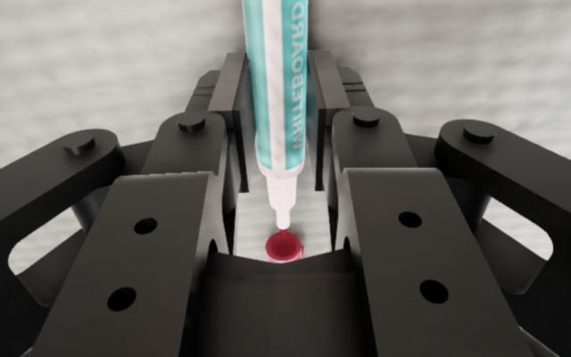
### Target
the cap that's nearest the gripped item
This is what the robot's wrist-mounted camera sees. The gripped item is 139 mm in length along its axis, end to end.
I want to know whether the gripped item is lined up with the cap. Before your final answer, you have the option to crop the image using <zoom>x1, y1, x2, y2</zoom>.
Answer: <zoom>230, 170, 330, 270</zoom>
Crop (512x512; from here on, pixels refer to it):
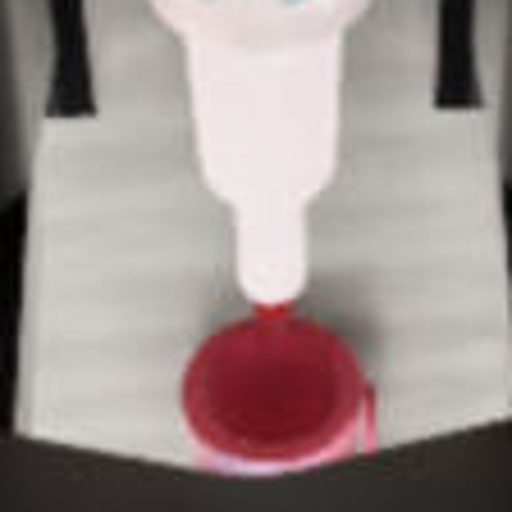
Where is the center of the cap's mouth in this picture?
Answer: (272, 385)
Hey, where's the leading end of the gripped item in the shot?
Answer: (273, 315)
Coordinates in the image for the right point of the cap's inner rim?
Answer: (342, 381)
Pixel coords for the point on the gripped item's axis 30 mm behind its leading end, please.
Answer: (263, 52)
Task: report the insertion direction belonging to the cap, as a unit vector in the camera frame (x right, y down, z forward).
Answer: [0.03, 0.73, 0.68]
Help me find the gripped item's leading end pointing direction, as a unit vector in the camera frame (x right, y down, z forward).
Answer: [0.02, 0.73, 0.69]
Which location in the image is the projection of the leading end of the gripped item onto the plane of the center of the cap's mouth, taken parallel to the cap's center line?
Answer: (276, 368)
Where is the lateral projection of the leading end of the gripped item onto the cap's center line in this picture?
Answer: (269, 332)
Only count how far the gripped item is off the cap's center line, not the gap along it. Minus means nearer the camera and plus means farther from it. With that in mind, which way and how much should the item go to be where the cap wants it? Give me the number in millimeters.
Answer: -1.7 mm
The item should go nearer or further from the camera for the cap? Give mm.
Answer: Nearer, 1.7 mm.
